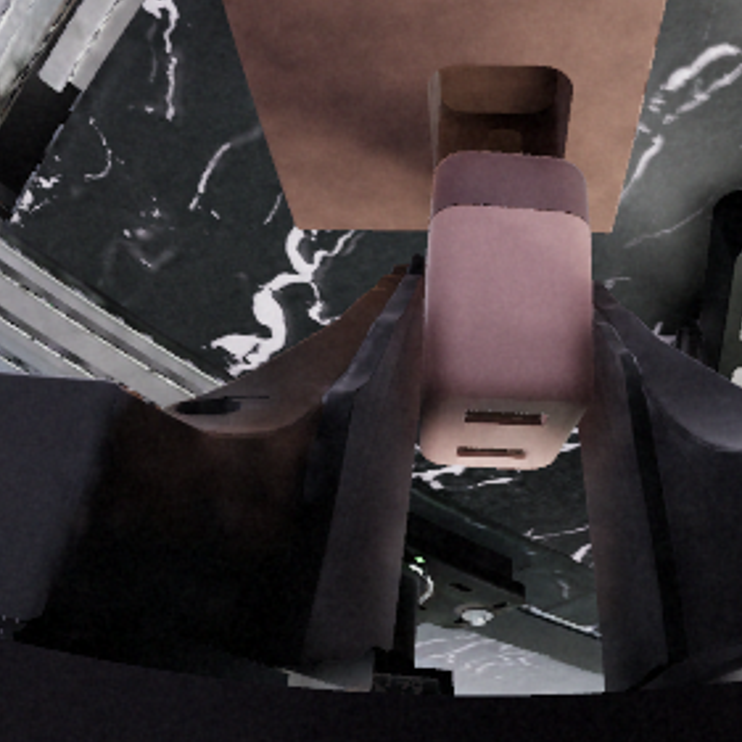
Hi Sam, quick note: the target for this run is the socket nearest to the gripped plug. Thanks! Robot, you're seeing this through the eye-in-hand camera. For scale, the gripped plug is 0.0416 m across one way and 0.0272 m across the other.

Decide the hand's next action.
Twist the gripped plug 6° counterclockwise, as seen from its back end. Then guide it straight in.
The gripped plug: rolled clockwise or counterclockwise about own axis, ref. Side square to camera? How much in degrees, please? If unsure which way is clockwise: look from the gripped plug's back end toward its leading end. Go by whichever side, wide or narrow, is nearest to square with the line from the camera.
7° clockwise
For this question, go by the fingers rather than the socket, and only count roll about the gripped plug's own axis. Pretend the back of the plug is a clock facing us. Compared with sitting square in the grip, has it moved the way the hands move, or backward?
It has moved the way the hands move, 8°.
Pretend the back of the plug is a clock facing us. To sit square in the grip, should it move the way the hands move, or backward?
It should move backward, 8°.
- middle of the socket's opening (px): (499, 138)
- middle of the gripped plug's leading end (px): (501, 151)
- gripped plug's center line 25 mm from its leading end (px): (500, 253)
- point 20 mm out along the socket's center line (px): (498, 217)
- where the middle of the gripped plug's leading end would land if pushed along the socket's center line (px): (501, 139)
